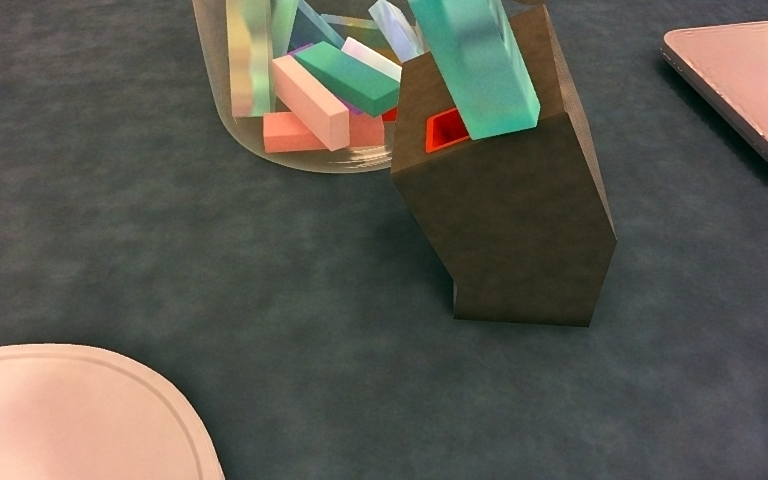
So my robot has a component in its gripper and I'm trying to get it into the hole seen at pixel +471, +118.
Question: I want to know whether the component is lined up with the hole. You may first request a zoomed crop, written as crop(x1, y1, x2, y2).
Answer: crop(410, 0, 690, 280)
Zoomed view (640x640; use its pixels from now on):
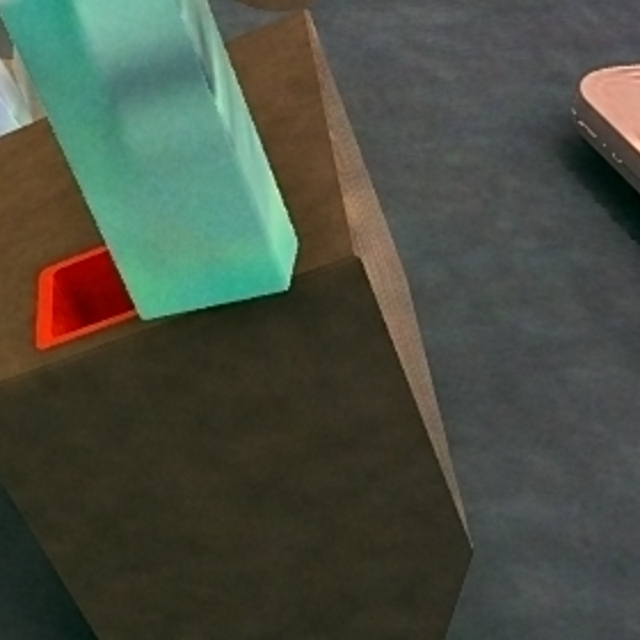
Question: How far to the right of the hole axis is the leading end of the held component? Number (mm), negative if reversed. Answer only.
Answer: 6.4
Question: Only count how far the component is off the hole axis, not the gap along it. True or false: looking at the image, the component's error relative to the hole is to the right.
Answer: True
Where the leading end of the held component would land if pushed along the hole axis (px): [230, 307]
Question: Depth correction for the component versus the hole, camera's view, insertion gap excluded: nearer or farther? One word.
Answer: farther
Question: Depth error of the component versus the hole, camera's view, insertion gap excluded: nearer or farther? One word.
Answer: nearer
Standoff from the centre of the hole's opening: 2.9 mm
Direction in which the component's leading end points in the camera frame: [0.43, 0.69, 0.58]
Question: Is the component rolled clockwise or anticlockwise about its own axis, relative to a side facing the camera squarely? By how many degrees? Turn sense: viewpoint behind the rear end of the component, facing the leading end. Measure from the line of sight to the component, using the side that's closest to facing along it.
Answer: Clockwise, 22°
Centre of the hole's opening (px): [140, 271]
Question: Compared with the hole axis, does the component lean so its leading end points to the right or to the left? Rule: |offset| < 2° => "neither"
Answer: neither
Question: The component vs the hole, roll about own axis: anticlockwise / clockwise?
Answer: Clockwise
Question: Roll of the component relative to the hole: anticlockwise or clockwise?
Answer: Clockwise
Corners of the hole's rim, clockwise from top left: [53, 270], [228, 204], [235, 272], [50, 339]
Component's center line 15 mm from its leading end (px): [163, 149]
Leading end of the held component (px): [220, 283]
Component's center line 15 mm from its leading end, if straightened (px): [160, 152]
